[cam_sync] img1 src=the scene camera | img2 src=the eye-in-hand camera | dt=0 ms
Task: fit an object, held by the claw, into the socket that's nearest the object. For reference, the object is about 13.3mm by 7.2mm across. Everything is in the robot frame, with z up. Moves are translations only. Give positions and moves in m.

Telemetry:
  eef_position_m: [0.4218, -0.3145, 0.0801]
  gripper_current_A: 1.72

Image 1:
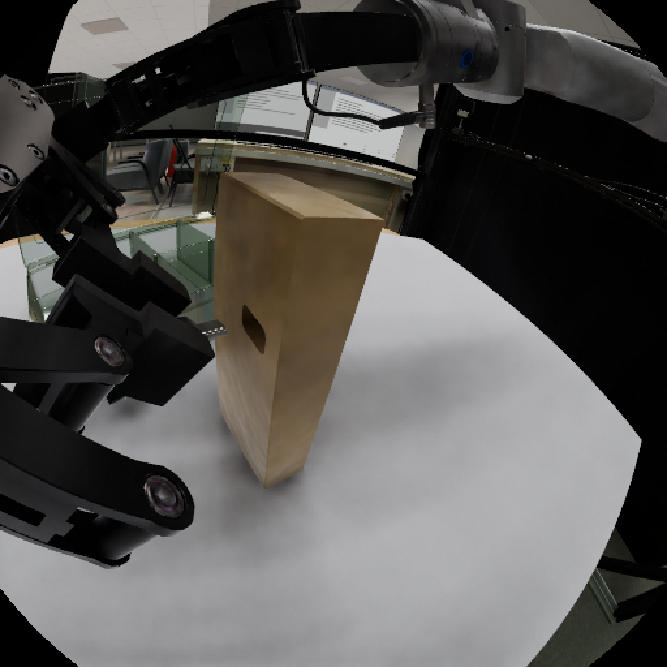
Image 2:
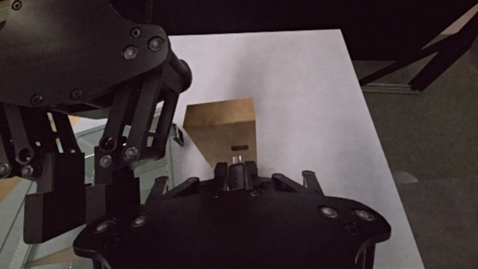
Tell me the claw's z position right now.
0.0801
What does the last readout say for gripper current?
1.72 A
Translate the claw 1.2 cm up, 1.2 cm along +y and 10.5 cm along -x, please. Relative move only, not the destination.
[-0.1050, 0.0120, 0.0120]
